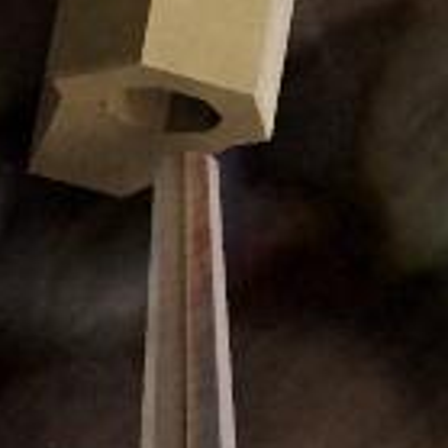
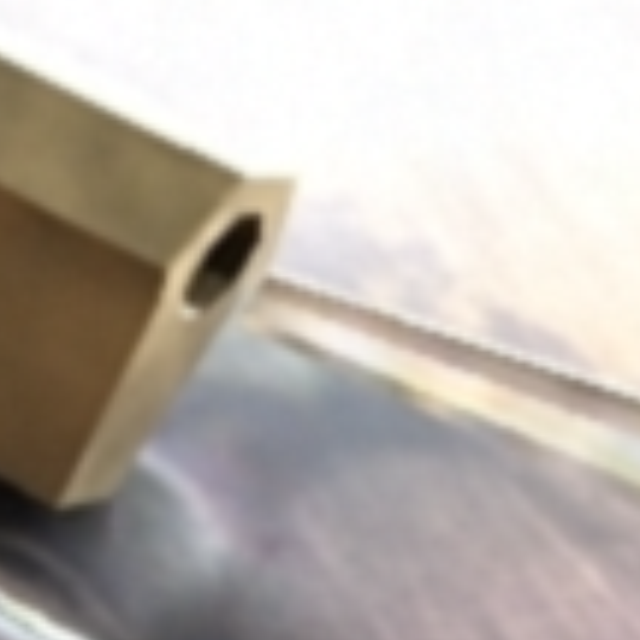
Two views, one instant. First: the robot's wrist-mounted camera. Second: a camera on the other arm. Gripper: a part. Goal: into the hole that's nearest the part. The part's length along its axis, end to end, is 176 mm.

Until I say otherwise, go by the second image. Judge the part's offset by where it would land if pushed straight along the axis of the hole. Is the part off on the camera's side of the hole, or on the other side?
the other side
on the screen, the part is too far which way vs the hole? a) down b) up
a
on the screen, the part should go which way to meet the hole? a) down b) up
b
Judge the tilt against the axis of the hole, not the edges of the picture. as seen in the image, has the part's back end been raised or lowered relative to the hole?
it's been raised.
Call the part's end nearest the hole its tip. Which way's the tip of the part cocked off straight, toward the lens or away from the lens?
Toward
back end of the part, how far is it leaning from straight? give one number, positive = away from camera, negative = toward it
+8°
